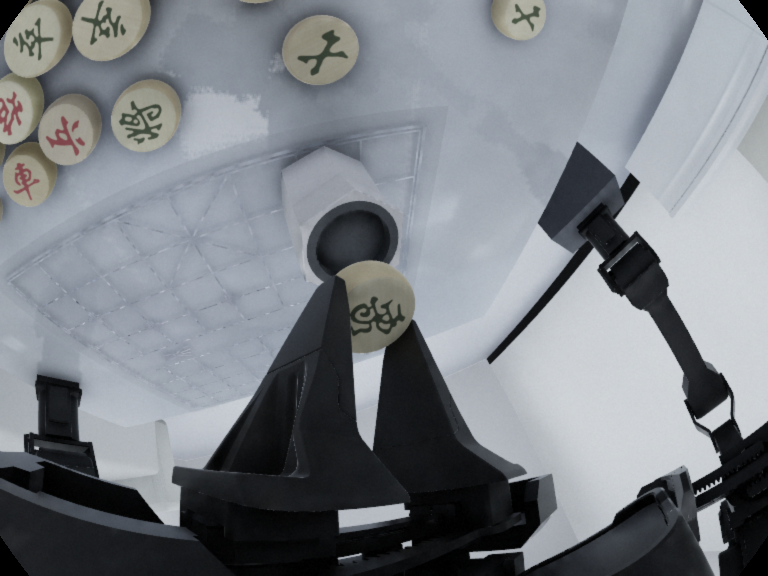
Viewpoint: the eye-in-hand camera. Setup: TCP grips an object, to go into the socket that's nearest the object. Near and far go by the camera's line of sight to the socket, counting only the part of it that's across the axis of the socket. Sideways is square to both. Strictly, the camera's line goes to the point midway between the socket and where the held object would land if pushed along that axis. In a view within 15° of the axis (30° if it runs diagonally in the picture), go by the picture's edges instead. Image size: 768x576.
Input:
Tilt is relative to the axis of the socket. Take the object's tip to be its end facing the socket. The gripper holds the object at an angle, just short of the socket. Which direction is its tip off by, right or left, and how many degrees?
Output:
Left, 4 degrees
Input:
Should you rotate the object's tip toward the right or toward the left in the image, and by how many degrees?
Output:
Toward the right, 4°
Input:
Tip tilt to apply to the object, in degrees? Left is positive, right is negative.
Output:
-4°
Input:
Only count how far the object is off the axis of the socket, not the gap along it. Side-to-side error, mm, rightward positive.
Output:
-10 mm
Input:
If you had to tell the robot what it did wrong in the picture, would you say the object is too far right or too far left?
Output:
I'd say it's too far left.
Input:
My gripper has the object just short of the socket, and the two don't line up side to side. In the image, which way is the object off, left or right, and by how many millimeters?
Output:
Left, 10 mm
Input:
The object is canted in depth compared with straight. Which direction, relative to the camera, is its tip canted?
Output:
Away from the camera
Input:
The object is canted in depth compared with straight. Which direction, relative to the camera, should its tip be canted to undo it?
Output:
Toward the camera
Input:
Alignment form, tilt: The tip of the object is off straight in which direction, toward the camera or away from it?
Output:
The tip is off straight by 2° away from the camera.
